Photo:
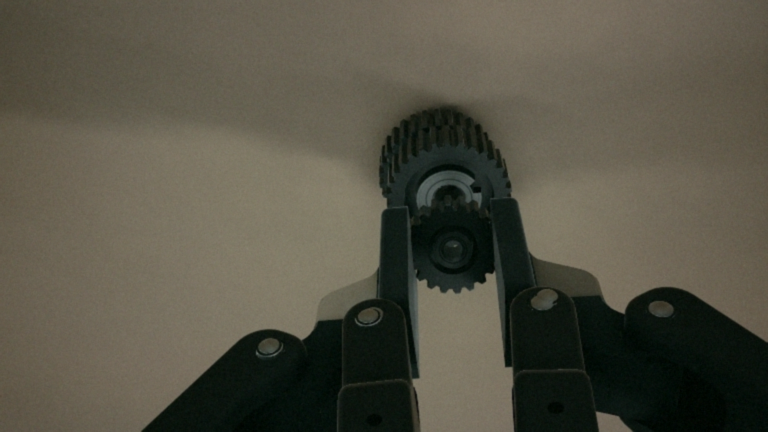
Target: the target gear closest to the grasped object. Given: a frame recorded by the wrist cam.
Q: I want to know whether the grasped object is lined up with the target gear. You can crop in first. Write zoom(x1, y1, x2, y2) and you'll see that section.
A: zoom(310, 90, 570, 350)
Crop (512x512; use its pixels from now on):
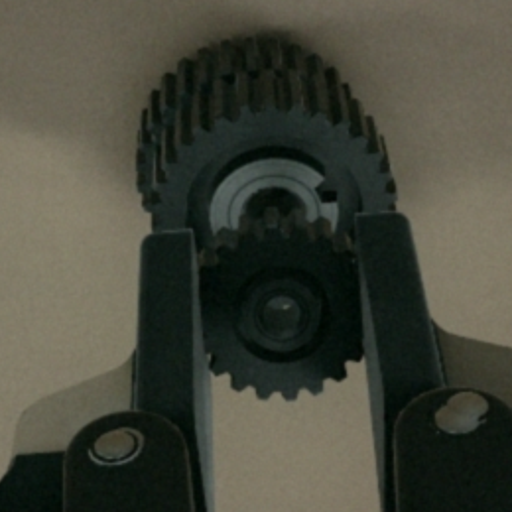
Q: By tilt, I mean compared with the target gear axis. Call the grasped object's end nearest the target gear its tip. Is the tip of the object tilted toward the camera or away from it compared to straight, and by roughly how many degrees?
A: Away from the camera, 17°
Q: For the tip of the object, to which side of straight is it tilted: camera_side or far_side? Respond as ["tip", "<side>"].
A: ["tip", "far_side"]
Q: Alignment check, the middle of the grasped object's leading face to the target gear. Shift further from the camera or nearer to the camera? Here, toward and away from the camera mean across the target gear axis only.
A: Nearer
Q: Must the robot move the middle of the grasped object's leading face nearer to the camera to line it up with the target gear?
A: Yes
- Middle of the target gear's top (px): [273, 214]
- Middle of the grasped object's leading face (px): [279, 292]
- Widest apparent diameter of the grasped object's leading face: 179 px
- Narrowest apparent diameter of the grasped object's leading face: 170 px
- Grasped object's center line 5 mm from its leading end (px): [280, 304]
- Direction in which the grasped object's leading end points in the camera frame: [0.06, -0.25, 0.97]
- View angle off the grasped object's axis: 16°
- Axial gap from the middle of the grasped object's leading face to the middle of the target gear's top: 13.4 mm
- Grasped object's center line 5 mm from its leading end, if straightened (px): [281, 315]
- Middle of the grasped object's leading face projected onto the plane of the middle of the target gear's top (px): [274, 236]
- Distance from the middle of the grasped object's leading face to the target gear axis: 3.4 mm
